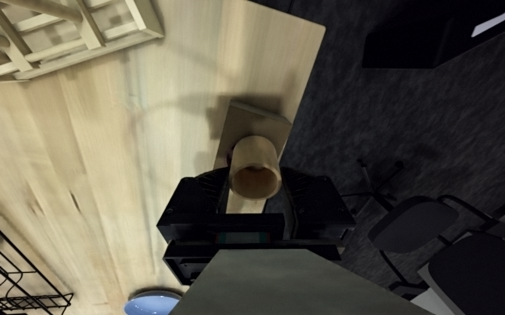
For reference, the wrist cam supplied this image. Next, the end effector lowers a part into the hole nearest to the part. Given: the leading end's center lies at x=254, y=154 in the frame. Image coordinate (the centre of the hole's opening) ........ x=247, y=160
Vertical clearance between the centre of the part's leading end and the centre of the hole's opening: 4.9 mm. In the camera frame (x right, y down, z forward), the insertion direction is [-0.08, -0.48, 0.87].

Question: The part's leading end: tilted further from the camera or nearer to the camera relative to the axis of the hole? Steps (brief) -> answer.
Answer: If it were straight, the part would be seen about 28° from end-on
It's seen about 35° from end-on
Its tail end leans 35 - 28 = 7° further from the camera, so its leading end points nearer to the camera
Final answer: Nearer

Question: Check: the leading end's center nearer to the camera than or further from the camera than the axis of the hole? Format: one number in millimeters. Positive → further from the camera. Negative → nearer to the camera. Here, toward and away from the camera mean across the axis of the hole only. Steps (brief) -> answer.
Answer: Leading end at x=254, y=154, hole at x=247, y=160
Gap along the axis ≈ 4.9 mm
Pushed straight in, it lands at x=254, y=152
Its miss has a component of 6.4 px nearer to the camera
Scale that way ≈ 0.62 px/mm
Offset = 6.4 / 0.62 = 10.3 mm
Final answer: -10.3

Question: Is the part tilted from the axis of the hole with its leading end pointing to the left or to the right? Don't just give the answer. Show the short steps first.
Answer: Leading end at x=254, y=154
50 mm back along its center line: x=254, y=179
If it were straight, that would be at x=258, y=175
The difference has a component of 4.4 px to the left
At about 0.9 px/mm, that's 4.4 / 0.9 = 4.9 mm
Its tail end leans asin(4.9 / 50) = 6° that way, so its leading end points to the right
Final answer: Right
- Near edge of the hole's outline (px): x=244, y=141
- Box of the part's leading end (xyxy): [233, 135, 275, 170]
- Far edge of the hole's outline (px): x=250, y=176
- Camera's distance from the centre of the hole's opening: 23.1 cm
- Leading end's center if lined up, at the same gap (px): x=247, y=161
